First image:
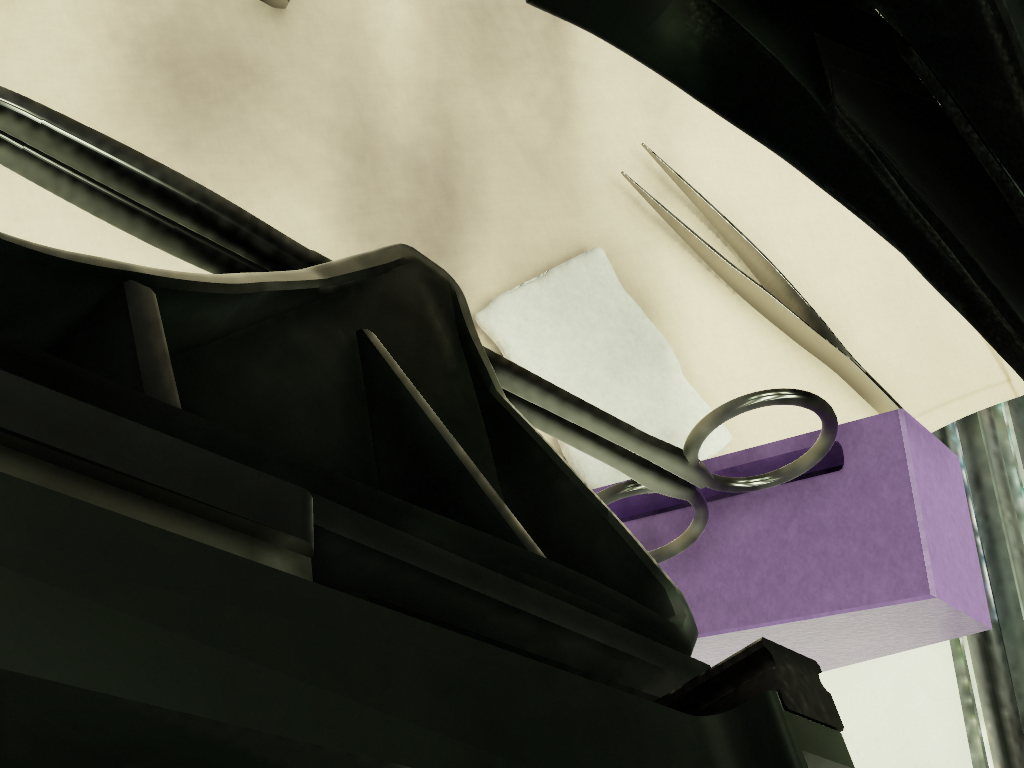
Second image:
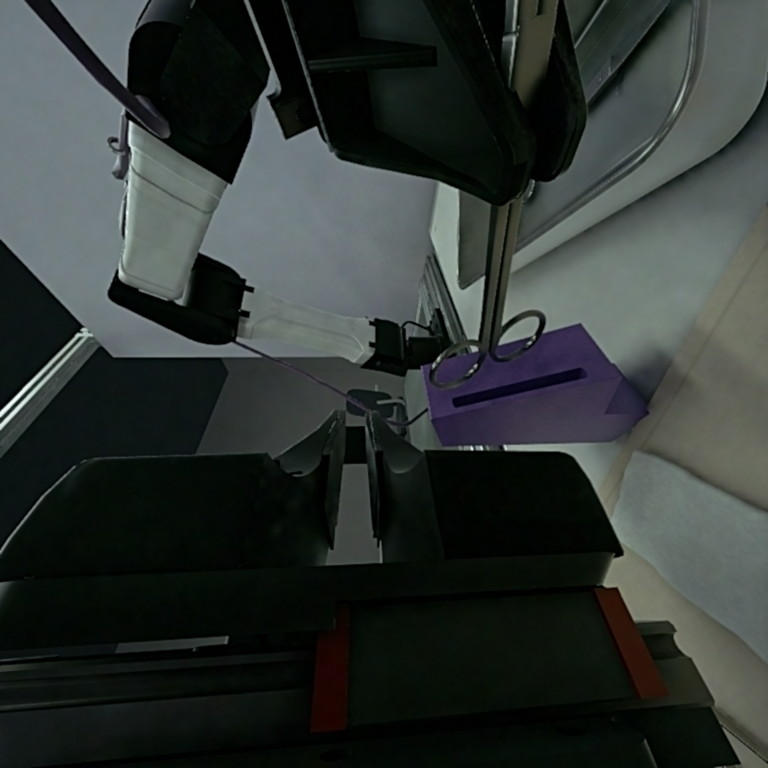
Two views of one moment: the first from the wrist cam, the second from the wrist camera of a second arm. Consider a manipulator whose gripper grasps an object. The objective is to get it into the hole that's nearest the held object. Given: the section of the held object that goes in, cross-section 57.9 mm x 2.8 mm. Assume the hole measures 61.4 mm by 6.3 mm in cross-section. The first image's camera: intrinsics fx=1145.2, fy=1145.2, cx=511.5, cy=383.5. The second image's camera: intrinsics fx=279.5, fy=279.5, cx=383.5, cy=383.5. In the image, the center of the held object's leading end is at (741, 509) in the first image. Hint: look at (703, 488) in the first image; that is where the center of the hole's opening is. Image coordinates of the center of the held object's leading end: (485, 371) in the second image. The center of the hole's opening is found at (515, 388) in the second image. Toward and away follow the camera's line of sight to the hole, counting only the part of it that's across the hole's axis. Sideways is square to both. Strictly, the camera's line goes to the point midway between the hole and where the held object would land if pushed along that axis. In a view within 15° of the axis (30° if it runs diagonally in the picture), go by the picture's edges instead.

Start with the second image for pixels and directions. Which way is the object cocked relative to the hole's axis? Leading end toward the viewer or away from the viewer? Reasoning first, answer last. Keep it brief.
If it were straight, the object would be seen about 38° from end-on
It's seen about 35° from end-on
Its back end leans 38 - 35 = 3° toward the viewer, so its leading end points away from the viewer
Answer: away
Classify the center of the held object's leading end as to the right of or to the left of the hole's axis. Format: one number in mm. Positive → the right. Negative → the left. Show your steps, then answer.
Leading end at (485, 371), hole at (515, 388)
Gap along the axis ≈ 7.5 mm
Pushed straight in, it lands at (486, 380)
Its miss has a component of 29.2 px to the left
Scale that way ≈ 2.17 px/mm
Offset = 29.2 / 2.17 = 13.5 mm
Answer: -13.5
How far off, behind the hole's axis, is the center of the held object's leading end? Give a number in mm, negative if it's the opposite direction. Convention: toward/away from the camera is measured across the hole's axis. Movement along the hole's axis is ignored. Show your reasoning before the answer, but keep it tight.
The second image: leading end at (485, 371), hole at (515, 388)
The first image: leading end at (741, 509), hole at (703, 488)
Let g be the gap along the axis, d the offset away from the second image's camera, and s the offset to the right in the second image
s ≈ -13.4 mm
In the second image it looks 8.2 mm out along the axis: 0.57 g + 0.82 d + 0.07 s = 8.2
In the first image it looks -8.3 mm out along the axis: 0.54 g - 0.33 d + 0.78 s = -8.3
Solving: g = 7.6 mm, d = 5.9 mm
Answer: 5.9
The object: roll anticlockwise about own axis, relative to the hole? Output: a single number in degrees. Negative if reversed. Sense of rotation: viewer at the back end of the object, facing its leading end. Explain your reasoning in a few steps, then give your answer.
Across its leading end, its midline runs from (446, 389) to (523, 352)
Matched to the hole, that would run from (442, 379) to (530, 362)
So it's rolled about 18° anticlockwise
Answer: 18
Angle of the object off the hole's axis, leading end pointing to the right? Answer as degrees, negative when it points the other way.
-7
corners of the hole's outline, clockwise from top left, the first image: (581, 505), (841, 439), (845, 469), (583, 532)
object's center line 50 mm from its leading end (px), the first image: (574, 422)
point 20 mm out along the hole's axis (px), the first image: (655, 462)
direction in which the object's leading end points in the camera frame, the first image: [0.69, 0.36, 0.63]
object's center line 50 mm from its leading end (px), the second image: (495, 288)
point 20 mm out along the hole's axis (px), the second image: (516, 362)
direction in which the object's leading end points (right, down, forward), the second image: [0.22, 0.54, 0.81]
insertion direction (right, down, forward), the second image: [0.34, 0.58, 0.74]
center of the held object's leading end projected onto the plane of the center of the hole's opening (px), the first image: (758, 518)
